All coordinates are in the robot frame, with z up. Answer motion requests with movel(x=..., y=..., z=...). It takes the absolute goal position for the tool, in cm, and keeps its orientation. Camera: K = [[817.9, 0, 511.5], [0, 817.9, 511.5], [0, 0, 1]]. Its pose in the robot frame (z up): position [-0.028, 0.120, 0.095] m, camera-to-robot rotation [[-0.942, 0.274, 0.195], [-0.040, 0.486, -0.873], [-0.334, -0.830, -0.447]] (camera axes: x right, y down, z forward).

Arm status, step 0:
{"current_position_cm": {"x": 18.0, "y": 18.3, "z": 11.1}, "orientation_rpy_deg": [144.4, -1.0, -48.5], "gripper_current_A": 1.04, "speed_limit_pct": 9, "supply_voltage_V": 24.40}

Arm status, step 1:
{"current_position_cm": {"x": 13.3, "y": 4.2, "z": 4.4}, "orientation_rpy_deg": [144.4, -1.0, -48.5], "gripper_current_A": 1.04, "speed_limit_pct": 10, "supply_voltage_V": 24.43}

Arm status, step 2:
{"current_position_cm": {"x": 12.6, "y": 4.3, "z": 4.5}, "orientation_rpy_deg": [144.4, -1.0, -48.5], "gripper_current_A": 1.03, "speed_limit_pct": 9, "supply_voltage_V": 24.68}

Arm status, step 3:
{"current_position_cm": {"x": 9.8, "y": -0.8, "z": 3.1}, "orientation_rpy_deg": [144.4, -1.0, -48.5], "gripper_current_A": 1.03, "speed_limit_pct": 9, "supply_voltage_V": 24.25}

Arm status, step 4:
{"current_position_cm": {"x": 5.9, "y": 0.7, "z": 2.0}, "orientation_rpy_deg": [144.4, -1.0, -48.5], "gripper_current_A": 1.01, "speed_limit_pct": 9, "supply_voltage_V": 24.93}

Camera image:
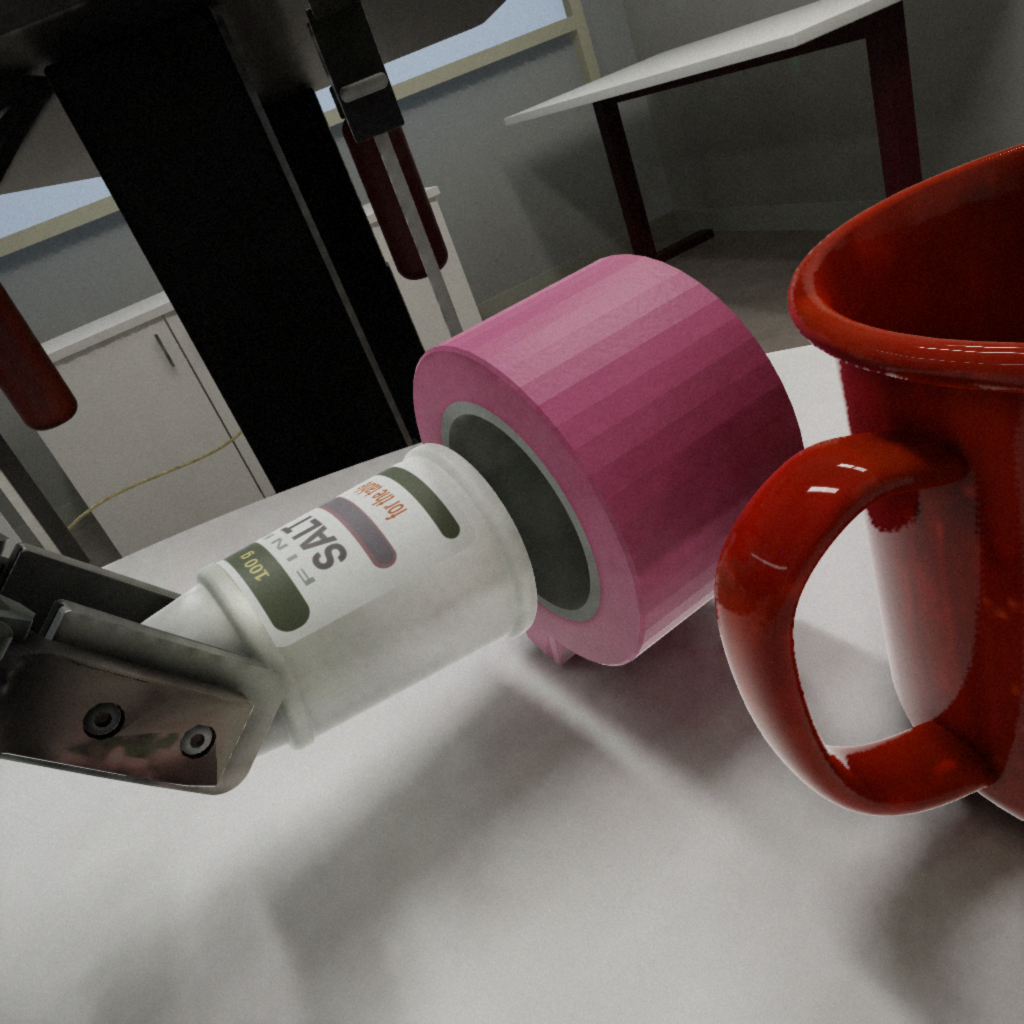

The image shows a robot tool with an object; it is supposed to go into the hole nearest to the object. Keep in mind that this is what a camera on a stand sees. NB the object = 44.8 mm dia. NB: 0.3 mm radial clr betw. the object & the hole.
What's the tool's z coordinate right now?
2.0
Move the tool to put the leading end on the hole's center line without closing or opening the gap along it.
movel(x=5.3, y=1.5, z=2.5)
